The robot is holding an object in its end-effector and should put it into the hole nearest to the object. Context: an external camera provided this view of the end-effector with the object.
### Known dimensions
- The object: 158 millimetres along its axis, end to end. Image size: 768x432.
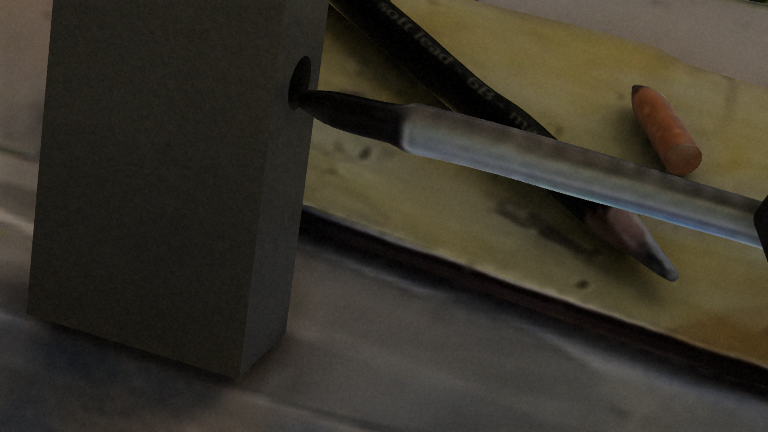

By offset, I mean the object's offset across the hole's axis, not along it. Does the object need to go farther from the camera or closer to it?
Farther from the camera, by 1.6 mm.
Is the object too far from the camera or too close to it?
Too close to the camera, by 1.6 mm.
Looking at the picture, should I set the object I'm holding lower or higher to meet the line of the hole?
higher
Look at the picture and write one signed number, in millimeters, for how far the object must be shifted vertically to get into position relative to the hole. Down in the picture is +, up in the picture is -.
-2.7 mm
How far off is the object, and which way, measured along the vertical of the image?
2.7 mm toward the bottom
